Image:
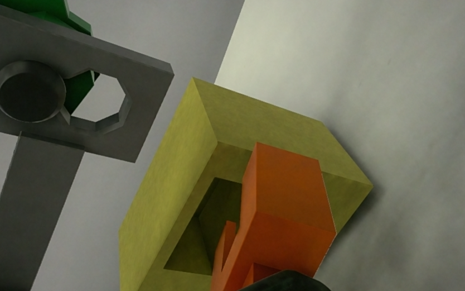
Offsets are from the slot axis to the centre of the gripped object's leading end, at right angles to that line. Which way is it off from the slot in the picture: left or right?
Right
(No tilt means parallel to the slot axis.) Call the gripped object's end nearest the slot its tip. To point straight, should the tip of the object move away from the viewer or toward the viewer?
toward
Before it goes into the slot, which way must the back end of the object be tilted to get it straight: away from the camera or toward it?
The back end must be tilted 11° away from the camera.
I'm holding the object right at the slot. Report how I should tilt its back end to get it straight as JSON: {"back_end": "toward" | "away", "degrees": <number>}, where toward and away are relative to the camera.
{"back_end": "away", "degrees": 11}
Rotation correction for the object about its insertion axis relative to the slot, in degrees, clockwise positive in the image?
+10
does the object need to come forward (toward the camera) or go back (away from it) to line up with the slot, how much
back, 24 mm
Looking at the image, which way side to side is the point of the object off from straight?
Right
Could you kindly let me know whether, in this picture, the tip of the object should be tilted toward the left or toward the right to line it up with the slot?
The tip should be tilted toward the left.
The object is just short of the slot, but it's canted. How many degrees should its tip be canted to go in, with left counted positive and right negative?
+15°
